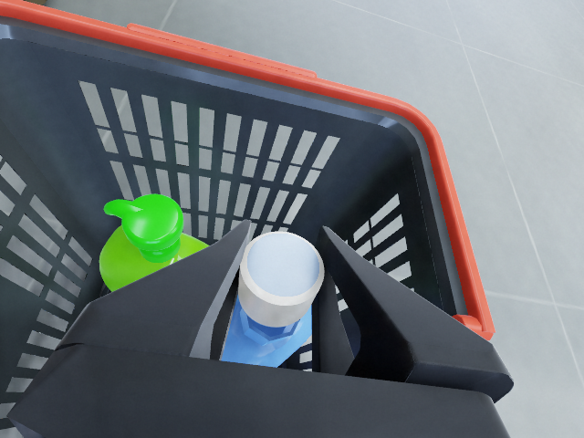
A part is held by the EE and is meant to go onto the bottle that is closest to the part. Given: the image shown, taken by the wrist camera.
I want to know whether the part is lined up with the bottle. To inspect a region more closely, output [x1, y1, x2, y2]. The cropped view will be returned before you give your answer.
[190, 210, 360, 380]
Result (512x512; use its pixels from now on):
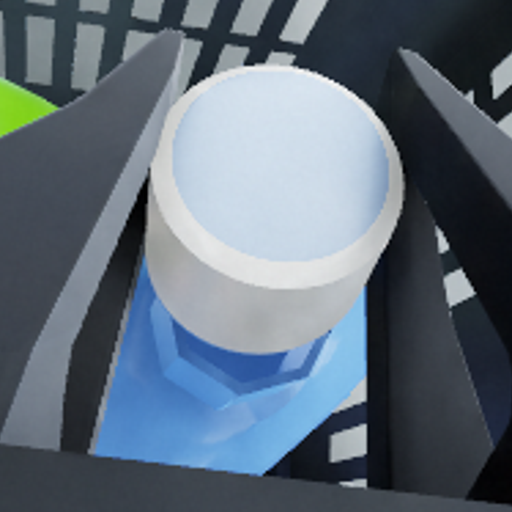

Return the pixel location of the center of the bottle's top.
(253, 299)

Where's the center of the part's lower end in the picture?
(257, 244)

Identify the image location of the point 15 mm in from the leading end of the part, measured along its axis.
(273, 187)

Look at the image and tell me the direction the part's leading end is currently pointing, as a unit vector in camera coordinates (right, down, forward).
[-0.18, 0.64, 0.75]

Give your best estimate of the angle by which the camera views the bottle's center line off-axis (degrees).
16°

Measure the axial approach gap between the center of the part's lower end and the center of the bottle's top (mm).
5.2 mm

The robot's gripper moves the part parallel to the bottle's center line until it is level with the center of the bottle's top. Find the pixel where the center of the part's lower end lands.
(249, 254)

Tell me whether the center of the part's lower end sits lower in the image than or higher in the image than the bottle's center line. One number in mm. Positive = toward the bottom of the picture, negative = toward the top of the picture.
-6.0

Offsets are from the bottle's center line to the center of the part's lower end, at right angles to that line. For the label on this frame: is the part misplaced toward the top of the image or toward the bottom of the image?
Top

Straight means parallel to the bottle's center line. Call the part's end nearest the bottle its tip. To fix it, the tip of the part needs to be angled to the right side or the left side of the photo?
It needs to be angled to the left side.

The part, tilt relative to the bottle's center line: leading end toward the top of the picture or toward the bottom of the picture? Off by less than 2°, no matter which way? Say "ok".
Down
